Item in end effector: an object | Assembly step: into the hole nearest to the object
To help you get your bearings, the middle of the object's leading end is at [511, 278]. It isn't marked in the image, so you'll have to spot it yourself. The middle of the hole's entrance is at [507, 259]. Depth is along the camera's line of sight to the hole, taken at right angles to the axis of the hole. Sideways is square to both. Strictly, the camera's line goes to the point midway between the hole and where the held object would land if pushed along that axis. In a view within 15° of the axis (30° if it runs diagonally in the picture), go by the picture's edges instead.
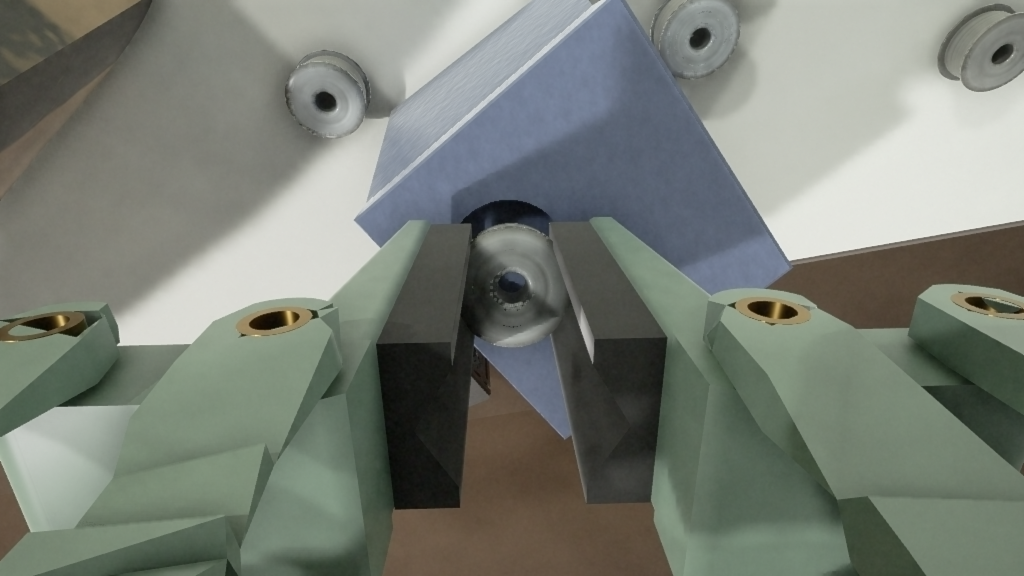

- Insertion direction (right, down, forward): [-0.12, -0.33, 0.94]
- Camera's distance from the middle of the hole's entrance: 11.3 cm
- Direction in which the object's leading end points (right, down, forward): [-0.02, -0.17, 0.98]
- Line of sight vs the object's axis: 9 degrees
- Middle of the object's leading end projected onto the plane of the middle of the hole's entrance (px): [507, 267]
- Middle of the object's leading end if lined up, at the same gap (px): [511, 269]
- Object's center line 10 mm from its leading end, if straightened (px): [517, 295]
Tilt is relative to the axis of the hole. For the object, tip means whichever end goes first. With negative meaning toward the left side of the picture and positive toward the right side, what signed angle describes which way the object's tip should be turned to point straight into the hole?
-2°
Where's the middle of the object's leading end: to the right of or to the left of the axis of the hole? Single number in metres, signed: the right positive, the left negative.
-0.0007
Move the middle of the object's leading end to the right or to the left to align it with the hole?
Right
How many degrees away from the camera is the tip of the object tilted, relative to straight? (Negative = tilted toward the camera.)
11°
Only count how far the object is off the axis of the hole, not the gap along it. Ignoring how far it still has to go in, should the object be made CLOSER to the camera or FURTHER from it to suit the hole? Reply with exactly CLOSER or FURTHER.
CLOSER
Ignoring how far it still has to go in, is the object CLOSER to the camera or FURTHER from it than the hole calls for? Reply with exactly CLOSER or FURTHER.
FURTHER
